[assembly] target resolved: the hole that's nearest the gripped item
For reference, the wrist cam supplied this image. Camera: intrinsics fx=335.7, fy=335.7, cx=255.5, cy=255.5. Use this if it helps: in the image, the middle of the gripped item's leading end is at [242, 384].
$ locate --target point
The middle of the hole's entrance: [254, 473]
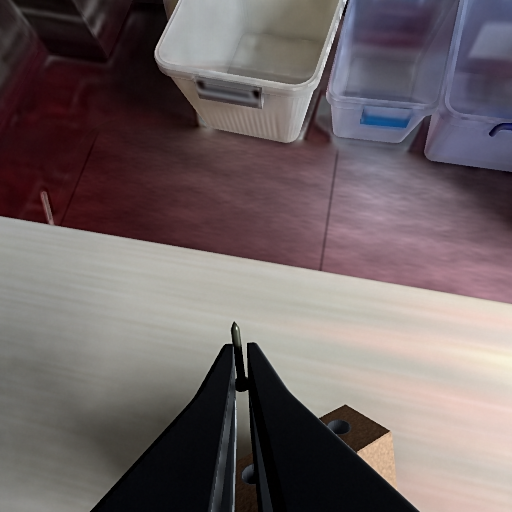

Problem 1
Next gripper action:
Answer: Swing the gripped item's rear end 18° away from the camera, pivoting on its leading end. Then push it straight in.
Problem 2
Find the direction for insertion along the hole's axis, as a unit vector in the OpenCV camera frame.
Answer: [0.13, 0.98, 0.12]
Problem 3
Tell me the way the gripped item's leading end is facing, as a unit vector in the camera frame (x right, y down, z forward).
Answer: [0.08, 0.91, 0.41]
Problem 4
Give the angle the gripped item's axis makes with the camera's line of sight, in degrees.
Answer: 45°
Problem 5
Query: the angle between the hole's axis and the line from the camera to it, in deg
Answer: 51°
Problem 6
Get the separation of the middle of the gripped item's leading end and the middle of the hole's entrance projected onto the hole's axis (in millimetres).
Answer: 32.2 mm
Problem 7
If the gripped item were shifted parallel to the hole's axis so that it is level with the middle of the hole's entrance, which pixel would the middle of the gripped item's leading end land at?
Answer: [255, 473]
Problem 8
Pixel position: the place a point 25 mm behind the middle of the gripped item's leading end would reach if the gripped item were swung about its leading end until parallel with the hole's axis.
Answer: [231, 312]
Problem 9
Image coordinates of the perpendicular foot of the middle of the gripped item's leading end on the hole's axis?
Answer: [241, 385]
